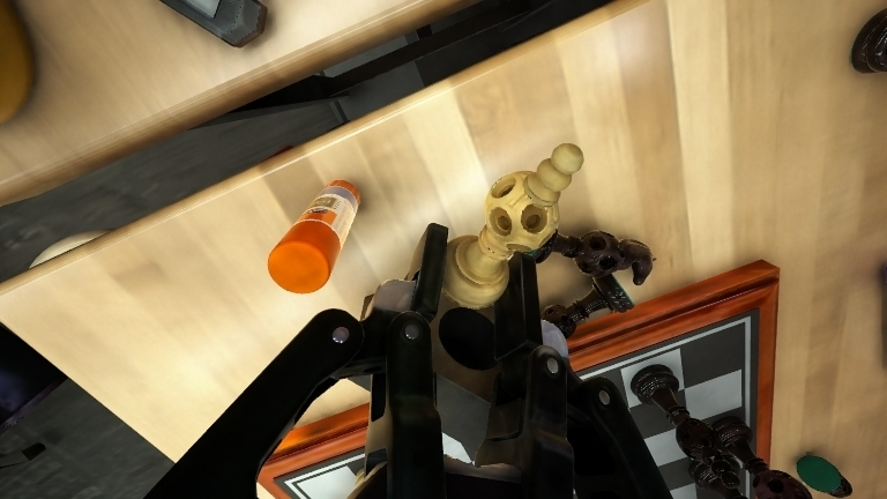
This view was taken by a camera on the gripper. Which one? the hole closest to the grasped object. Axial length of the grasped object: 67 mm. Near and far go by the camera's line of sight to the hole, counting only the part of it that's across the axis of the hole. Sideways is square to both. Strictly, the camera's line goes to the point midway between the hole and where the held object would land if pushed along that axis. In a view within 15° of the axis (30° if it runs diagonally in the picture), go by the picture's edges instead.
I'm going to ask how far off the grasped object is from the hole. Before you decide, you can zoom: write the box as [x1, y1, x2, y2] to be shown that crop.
[270, 20, 650, 400]
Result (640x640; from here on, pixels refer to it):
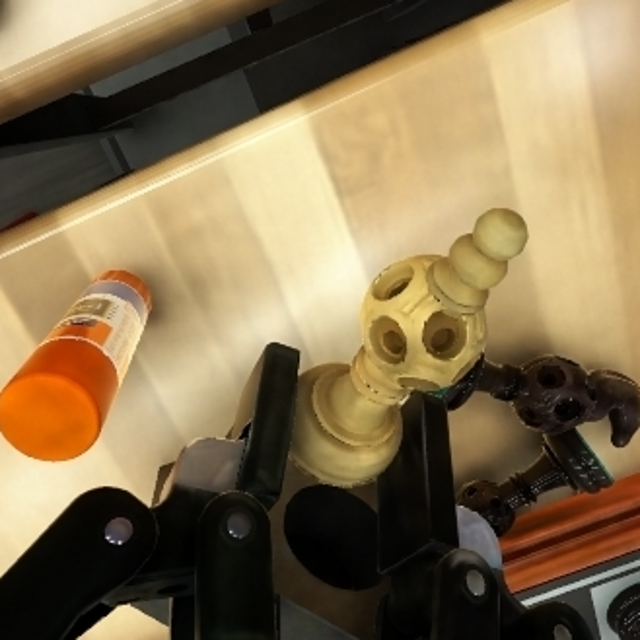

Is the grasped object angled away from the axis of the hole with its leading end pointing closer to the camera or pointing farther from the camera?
Farther

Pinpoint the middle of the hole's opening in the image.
(339, 534)

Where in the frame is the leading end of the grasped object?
(334, 429)

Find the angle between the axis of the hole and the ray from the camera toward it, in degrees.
44 deg

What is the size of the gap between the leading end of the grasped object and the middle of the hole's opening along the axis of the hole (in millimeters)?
27.8 mm

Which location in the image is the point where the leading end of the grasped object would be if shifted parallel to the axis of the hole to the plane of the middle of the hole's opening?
(289, 500)

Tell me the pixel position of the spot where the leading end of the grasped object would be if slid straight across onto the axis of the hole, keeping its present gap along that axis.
(390, 465)

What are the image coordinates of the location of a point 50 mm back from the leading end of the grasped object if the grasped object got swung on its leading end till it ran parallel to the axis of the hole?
(449, 243)
